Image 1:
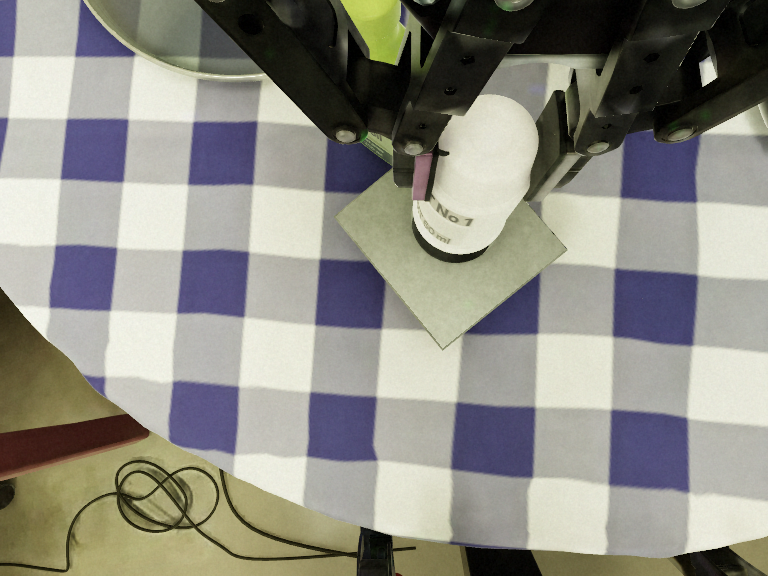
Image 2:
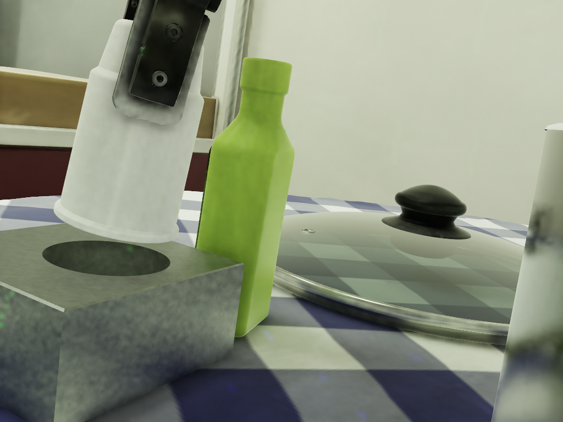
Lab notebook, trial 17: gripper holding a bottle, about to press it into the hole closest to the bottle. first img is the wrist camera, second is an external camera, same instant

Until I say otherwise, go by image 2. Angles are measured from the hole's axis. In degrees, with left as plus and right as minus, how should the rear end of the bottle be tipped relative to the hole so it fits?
+7°
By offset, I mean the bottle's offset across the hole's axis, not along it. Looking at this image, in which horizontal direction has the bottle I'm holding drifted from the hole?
To the right.
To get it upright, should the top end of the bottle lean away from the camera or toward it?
away
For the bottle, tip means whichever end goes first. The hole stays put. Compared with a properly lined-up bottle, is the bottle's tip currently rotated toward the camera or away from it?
The tip is rotated 3° away from the camera.
